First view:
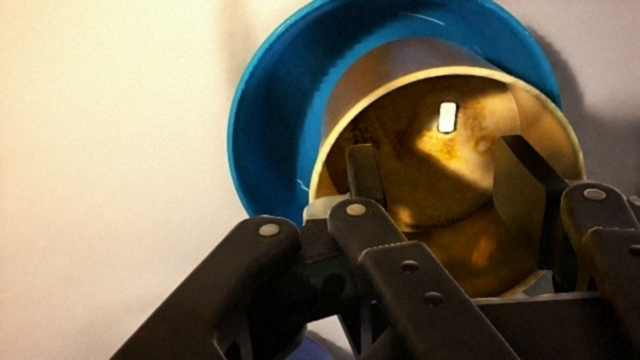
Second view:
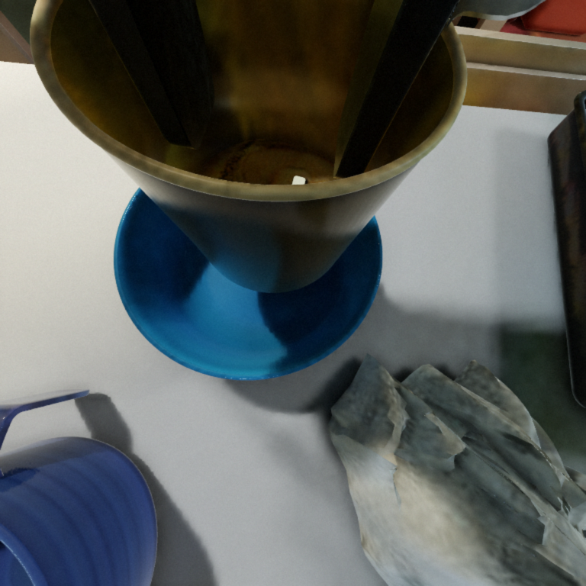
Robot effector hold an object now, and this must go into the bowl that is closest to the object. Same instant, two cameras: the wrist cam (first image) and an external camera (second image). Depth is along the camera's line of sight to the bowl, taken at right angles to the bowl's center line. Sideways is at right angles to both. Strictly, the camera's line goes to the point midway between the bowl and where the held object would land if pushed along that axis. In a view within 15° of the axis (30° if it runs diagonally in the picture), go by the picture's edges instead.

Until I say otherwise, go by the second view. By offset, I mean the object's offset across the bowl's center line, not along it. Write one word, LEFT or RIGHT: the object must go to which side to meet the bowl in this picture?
LEFT
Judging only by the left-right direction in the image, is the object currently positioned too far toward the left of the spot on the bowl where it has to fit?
No
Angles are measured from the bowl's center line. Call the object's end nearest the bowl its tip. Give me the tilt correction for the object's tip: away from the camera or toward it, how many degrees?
Away from the camera, 2°
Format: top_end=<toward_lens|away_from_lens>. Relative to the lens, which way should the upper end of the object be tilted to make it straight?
top_end=toward_lens
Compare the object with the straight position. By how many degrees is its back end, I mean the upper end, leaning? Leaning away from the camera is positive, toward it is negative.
+2°
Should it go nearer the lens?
Yes
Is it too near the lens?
No
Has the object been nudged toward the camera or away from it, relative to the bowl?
Away from it
